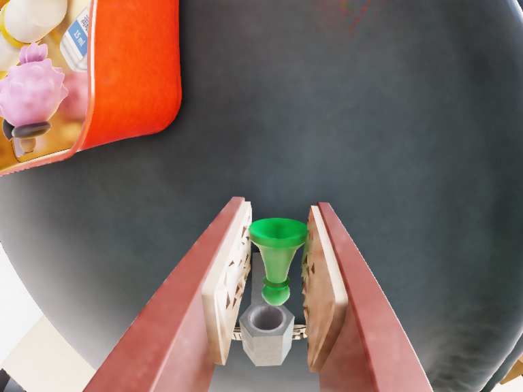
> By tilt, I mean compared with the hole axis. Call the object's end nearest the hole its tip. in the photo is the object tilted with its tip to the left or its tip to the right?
left
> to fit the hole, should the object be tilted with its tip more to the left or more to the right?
right
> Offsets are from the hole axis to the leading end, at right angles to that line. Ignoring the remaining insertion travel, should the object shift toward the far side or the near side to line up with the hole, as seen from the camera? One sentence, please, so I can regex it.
It should shift toward the far side.
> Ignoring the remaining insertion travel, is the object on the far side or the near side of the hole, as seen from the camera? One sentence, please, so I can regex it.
It is on the near side.
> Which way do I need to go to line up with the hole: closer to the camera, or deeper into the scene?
Deeper into the scene.
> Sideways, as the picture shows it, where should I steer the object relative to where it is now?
Further left
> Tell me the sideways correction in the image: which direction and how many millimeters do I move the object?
Left, 2.9 mm
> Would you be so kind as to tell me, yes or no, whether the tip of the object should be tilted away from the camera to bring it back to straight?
Yes
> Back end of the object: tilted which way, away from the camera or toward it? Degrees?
Away from the camera, 7°
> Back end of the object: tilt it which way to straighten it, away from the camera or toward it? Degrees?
Toward the camera, 7°
